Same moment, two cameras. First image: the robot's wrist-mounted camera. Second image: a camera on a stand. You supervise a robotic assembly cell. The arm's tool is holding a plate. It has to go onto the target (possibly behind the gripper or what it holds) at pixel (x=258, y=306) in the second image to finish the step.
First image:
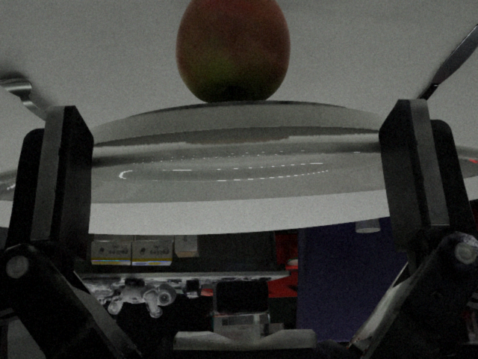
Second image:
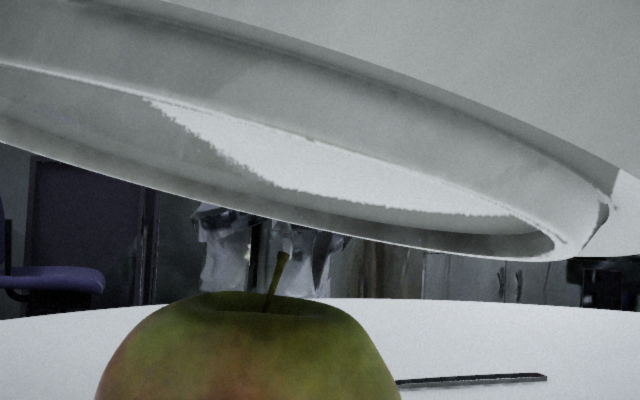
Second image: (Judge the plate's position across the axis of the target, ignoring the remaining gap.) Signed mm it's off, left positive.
7 mm

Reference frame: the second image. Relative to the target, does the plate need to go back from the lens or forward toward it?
Back from the lens, 2 mm.

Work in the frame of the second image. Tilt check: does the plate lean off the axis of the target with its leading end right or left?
Left

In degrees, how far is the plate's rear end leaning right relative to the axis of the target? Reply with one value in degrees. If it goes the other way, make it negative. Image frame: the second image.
11

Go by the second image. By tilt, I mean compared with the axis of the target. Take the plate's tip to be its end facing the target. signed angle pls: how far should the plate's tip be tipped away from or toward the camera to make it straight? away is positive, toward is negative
+4°

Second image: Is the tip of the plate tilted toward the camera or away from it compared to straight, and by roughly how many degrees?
Toward the camera, 4°

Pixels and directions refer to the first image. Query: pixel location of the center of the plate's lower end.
[235, 132]

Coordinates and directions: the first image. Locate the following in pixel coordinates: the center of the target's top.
[233, 95]

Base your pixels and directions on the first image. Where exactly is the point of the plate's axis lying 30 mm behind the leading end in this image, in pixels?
[238, 187]

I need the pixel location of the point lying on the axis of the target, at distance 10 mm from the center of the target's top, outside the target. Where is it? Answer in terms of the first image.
[234, 111]

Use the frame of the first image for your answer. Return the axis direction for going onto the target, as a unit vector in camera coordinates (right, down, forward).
[-0.05, -0.96, 0.28]

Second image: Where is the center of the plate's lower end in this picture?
[232, 187]

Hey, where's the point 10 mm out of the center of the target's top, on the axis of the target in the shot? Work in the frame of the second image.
[260, 260]

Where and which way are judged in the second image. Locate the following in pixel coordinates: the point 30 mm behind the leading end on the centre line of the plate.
[265, 56]

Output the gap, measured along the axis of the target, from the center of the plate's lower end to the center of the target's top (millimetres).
26 mm

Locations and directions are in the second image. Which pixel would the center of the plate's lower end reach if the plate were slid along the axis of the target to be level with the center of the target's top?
[224, 306]

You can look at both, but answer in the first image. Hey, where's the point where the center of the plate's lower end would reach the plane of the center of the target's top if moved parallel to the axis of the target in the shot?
[233, 89]
